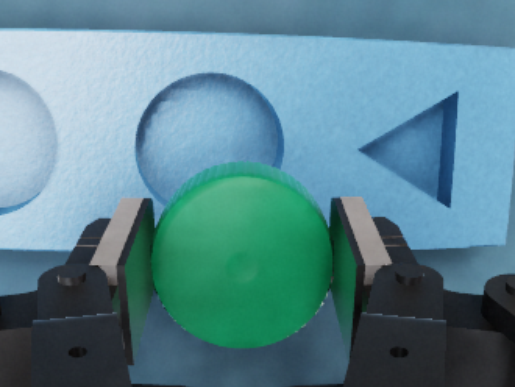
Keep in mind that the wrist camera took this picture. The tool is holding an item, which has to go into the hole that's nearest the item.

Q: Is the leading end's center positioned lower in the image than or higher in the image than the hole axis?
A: Lower

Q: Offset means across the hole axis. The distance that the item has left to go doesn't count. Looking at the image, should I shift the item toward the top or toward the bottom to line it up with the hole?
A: Shift it toward the top of the image.

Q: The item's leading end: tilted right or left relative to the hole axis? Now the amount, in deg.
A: 7.5° right

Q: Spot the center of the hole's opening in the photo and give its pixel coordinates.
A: [210, 147]

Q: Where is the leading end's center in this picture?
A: [242, 245]

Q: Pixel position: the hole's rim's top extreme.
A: [209, 72]

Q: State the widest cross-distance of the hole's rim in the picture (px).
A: 150

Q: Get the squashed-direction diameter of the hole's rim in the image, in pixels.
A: 147

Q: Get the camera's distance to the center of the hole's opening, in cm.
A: 19.3 cm

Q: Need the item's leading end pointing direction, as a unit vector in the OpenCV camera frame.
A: [0.01, -0.09, 1.00]

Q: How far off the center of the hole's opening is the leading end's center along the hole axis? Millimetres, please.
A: Unclear when looking along the axis: about 25 to 45 mm. A look from the side would help.

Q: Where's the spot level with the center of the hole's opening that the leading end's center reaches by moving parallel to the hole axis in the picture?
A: [227, 213]

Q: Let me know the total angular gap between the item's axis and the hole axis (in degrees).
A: 7.5
